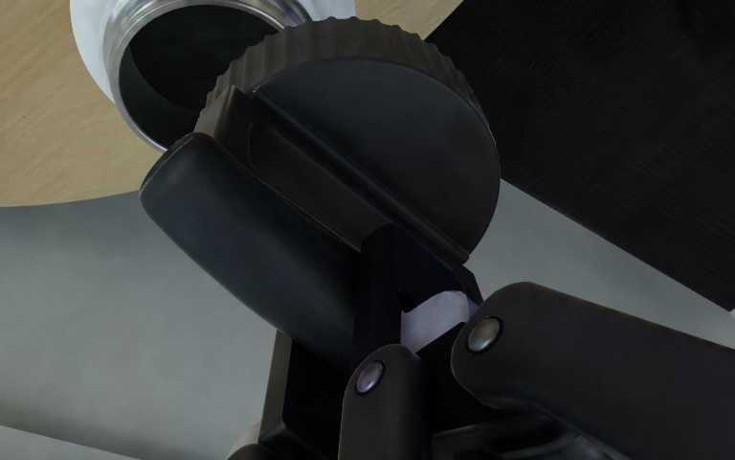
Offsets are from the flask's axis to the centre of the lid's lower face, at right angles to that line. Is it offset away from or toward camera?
Toward
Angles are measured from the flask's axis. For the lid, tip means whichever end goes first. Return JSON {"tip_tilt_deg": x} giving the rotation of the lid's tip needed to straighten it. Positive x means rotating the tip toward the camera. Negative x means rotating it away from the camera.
{"tip_tilt_deg": 5.5}
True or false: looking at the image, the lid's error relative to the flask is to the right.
True
